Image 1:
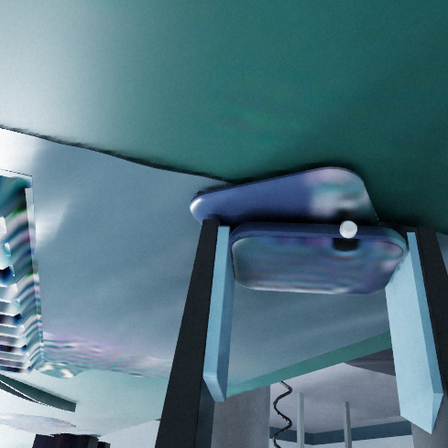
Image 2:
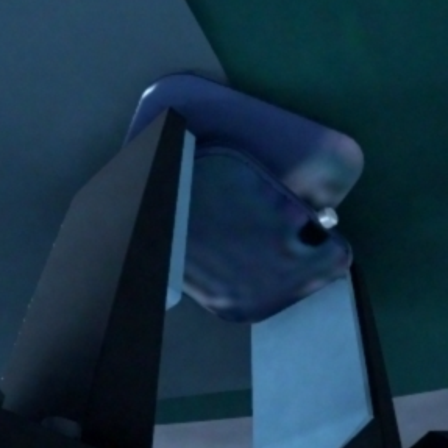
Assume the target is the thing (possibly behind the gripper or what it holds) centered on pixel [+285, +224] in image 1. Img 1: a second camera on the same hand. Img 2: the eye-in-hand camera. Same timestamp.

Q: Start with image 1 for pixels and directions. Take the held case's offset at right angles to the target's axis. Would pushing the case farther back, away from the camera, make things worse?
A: Yes
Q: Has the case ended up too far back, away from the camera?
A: Yes
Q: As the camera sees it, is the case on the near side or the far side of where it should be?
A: the far side
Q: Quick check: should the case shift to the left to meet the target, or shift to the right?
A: It should shift to the left.
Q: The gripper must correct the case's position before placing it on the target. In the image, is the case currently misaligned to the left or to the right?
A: To the right
